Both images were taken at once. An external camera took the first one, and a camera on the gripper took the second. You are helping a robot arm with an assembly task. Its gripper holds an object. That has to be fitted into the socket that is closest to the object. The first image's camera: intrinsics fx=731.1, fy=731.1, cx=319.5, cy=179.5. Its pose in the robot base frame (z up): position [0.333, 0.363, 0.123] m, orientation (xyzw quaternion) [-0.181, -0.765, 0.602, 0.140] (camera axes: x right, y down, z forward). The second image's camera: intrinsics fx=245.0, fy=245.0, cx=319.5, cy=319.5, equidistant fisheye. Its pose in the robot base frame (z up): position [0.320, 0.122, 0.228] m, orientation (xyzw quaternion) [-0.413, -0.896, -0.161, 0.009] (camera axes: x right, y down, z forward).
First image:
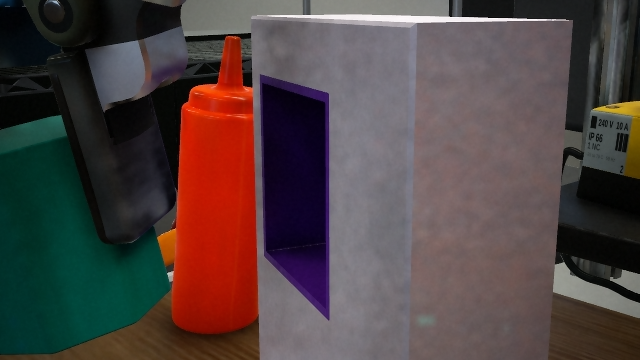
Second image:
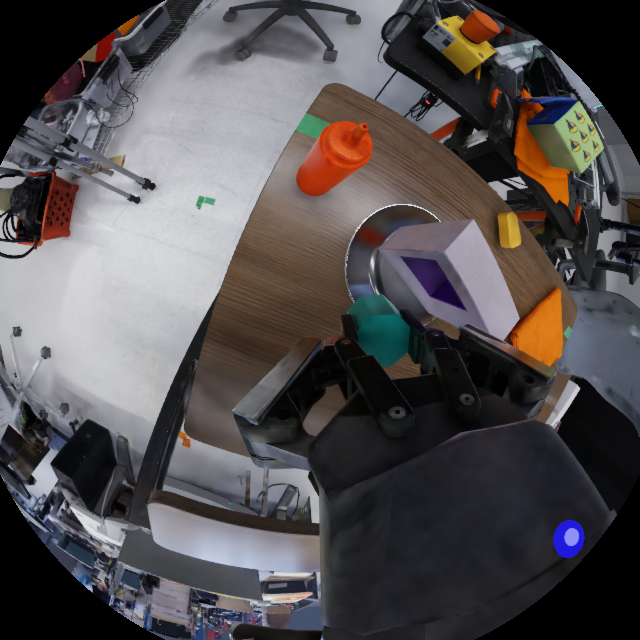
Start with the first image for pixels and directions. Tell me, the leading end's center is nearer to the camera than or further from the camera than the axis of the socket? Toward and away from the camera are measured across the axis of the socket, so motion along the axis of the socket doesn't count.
Further
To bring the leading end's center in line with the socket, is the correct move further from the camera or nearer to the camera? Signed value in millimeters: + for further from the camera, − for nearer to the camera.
-4.9
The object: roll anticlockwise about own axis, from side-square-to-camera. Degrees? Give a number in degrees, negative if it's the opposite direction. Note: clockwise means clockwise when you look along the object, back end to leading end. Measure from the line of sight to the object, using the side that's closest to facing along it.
-14.2
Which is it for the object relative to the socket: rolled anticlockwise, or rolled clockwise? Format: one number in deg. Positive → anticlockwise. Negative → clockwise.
2.2
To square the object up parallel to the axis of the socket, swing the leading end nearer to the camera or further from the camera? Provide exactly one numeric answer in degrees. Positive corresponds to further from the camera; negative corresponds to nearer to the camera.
-2.3
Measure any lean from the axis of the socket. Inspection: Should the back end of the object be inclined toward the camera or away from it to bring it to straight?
The back end should be inclined 2.3° away from the camera.
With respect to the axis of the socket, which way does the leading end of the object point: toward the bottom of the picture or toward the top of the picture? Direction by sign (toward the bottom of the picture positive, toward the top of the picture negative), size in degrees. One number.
-12.0
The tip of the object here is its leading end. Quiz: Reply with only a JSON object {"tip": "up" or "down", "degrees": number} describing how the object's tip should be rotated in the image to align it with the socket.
{"tip": "down", "degrees": 12.0}
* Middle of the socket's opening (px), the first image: (291, 187)
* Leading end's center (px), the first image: (140, 197)
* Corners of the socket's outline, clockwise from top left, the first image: (262, 82), (325, 102), (326, 309), (266, 251)
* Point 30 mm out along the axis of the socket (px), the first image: (162, 200)
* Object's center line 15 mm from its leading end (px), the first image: (72, 219)
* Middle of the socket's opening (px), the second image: (432, 281)
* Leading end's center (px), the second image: (396, 310)
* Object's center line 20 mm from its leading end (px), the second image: (375, 330)
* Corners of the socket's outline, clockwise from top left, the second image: (402, 258), (435, 262), (464, 309), (430, 295)
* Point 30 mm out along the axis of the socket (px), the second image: (404, 311)
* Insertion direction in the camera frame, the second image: [0.71, -0.70, -0.10]
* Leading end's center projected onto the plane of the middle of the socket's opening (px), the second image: (428, 276)
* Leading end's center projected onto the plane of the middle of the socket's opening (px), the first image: (284, 183)
